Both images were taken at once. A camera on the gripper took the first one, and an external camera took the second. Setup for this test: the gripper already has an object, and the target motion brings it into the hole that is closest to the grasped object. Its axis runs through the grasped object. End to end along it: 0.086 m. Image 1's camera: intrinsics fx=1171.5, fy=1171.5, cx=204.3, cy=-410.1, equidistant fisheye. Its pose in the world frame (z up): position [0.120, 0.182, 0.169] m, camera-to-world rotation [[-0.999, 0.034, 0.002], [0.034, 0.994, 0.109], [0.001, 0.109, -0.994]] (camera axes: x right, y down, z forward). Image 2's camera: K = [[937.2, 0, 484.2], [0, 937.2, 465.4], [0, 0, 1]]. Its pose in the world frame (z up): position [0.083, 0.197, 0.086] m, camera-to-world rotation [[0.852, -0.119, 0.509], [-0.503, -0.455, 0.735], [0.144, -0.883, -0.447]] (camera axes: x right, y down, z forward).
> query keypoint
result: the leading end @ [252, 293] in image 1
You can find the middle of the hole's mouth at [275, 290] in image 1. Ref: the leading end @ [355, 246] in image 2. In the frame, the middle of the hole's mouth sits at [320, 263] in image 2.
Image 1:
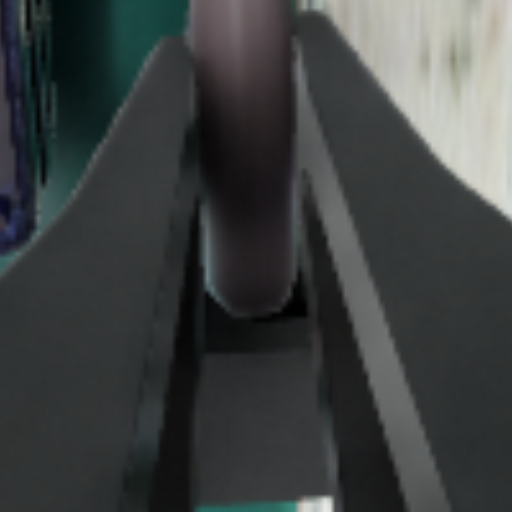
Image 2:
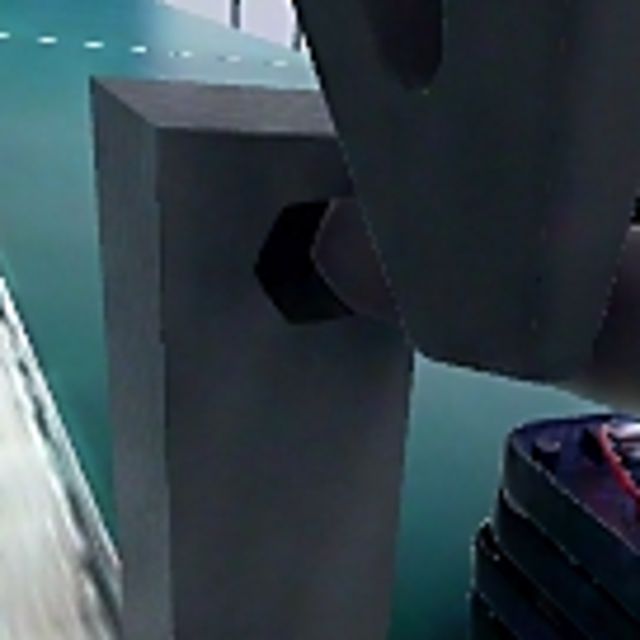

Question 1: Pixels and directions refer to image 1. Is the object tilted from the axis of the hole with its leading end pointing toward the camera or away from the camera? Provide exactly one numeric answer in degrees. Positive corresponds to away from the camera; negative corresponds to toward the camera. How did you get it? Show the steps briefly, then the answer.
If it were straight, the object would be seen about 49° from end-on
It's seen about 39° from end-on
Its back end leans 49 - 39 = 10° toward the camera, so its leading end points away from the camera
Answer: 10

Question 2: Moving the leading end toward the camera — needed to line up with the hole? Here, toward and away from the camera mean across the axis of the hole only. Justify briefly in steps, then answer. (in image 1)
Image 1: leading end at [252, 293], hole at [275, 290]
Image 2: leading end at [355, 246], hole at [320, 263]
Let g be the gap along the axis, d the offset away from image 1's camera, and s the offset to the right in image 1
s ≈ -2.6 mm
In image 1 it looks -0.3 mm out along the axis: 0.76 g + 0.65 d + 0.01 s = -0.3
In image 2 it looks -3.0 mm across the axis (down is positive): 0.83 d + 0.56 s = -3.0
Solving: g = 1.2 mm, d = -1.9 mm
Answer: no

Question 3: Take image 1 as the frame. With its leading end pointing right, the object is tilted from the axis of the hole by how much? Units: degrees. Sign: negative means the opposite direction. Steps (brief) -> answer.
Leading end at [252, 293]
30 mm back along its center line: [246, 98]
If it were straight, that would be at [247, 68]
The difference has a component of 1.2 px left
At about 10.31 px/mm, that's 1.2 / 10.31 = 0.1 mm
Its back end leans asin(0.1 / 30) = 0° that way
Answer: 0
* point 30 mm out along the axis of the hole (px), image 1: [273, 68]
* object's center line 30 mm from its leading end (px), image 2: [562, 299]
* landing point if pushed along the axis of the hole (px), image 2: [349, 242]
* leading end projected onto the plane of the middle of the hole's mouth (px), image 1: [252, 301]

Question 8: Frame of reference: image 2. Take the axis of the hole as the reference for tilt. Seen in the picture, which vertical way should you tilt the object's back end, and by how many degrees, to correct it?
Down, 10°

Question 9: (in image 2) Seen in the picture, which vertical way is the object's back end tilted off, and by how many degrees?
Up, 10°
